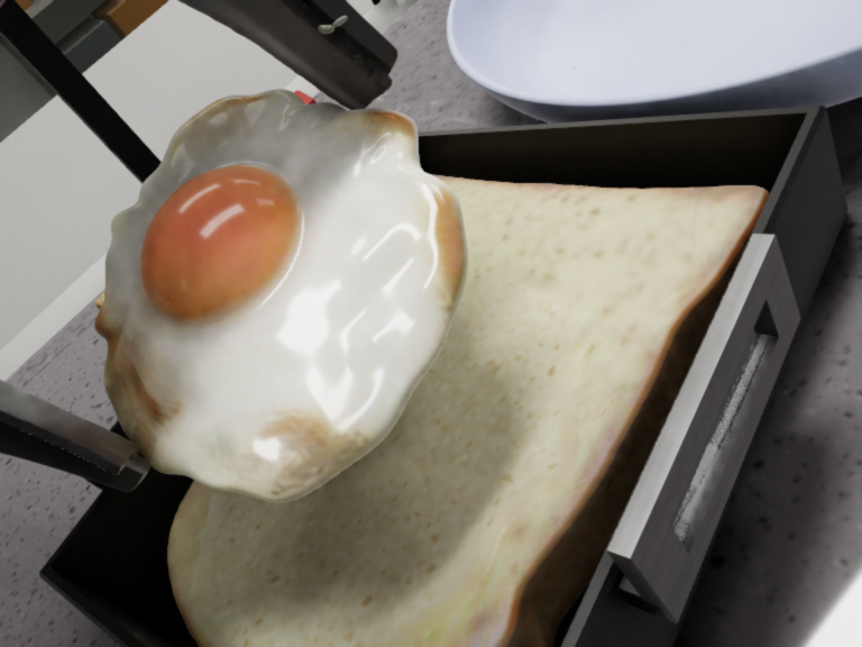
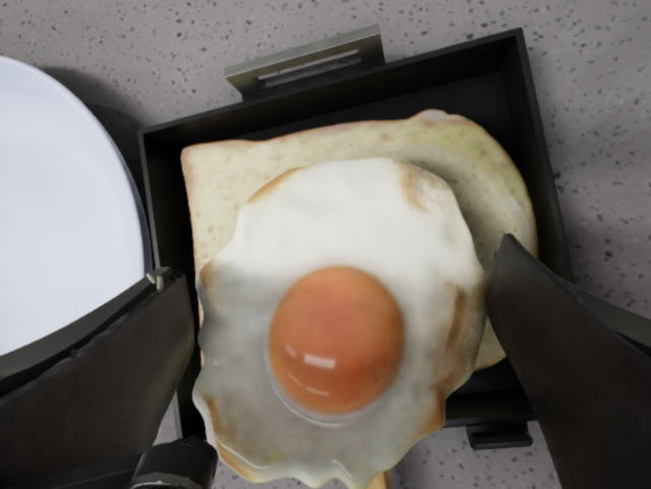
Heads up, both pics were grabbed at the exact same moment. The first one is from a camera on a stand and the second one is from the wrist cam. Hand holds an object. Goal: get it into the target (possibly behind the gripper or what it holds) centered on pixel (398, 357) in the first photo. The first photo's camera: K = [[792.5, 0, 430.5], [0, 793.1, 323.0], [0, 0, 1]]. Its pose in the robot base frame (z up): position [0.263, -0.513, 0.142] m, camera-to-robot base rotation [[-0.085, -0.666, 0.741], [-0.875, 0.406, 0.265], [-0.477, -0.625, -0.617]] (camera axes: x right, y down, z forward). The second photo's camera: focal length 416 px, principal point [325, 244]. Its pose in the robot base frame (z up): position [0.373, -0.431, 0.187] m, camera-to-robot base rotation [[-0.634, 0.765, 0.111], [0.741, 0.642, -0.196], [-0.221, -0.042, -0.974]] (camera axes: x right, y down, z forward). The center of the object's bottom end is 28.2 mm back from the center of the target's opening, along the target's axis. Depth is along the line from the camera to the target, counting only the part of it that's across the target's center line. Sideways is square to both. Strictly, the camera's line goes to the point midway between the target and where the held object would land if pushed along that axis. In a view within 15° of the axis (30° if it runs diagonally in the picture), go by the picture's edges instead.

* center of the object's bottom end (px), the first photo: [264, 278]
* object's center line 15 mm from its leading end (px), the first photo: [222, 239]
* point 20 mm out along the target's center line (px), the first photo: [350, 300]
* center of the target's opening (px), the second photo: [337, 252]
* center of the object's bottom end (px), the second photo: [340, 309]
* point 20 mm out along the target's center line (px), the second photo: [326, 251]
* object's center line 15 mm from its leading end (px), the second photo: [336, 303]
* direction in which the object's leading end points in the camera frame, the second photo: [0.11, 0.26, 0.96]
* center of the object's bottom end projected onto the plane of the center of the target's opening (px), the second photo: [354, 301]
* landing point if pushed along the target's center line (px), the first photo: [336, 356]
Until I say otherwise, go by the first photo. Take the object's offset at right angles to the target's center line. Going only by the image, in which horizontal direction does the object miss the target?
Leftward
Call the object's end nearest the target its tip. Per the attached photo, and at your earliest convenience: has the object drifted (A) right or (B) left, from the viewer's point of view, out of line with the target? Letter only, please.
B
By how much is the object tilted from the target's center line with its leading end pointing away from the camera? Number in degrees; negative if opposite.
14
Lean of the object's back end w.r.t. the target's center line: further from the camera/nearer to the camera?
nearer
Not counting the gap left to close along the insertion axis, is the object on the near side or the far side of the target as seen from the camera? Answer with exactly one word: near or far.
far
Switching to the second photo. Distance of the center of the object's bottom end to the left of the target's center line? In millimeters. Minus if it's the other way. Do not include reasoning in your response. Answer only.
-6
